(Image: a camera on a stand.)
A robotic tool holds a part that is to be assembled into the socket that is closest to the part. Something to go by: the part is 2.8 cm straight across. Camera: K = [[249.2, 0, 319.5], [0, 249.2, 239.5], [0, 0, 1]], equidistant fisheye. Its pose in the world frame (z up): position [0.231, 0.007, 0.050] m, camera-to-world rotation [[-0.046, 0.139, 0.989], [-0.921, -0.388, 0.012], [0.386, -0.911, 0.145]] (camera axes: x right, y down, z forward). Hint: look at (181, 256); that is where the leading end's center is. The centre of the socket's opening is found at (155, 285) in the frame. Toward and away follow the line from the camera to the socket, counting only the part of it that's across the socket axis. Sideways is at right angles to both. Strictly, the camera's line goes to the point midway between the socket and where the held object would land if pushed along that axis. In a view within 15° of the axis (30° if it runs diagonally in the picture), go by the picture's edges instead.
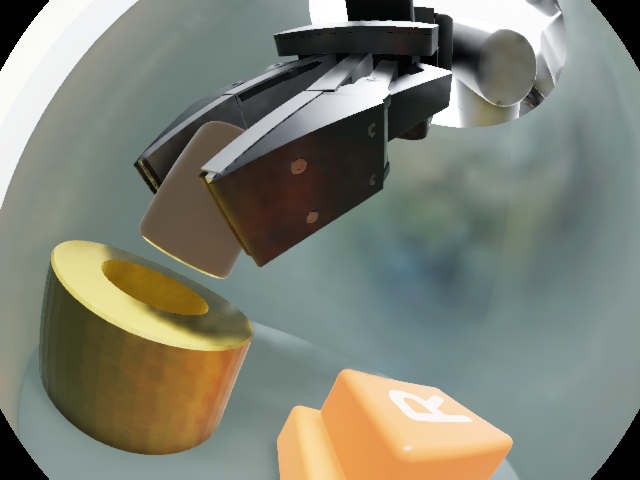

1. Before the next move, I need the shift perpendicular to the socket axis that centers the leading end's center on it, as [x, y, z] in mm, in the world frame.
[-7.5, 0.0, 0.0]
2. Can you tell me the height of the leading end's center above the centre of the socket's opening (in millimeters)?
8.2 mm
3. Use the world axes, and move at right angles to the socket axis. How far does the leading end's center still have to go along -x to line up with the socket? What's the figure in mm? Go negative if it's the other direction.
7.5
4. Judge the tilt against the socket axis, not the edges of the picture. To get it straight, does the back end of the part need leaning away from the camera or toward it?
Toward the camera
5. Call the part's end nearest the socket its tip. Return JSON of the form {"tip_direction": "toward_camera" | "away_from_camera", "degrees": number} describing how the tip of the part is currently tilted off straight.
{"tip_direction": "toward_camera", "degrees": 3}
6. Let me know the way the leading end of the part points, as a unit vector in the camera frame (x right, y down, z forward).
[-0.42, 0.88, -0.22]
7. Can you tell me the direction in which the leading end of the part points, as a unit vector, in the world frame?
[-0.08, 0.04, -1.00]
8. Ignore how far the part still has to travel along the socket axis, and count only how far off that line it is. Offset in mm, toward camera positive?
-6.5 mm
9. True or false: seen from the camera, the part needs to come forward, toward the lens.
True
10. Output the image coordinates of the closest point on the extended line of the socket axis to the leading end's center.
(166, 254)
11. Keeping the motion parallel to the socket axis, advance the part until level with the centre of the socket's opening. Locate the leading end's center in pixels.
(170, 284)
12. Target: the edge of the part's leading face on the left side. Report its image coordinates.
(137, 231)
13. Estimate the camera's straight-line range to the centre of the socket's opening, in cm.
6.4 cm
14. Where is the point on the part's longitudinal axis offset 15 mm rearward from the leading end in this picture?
(207, 207)
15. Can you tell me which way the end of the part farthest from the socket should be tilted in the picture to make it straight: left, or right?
Left
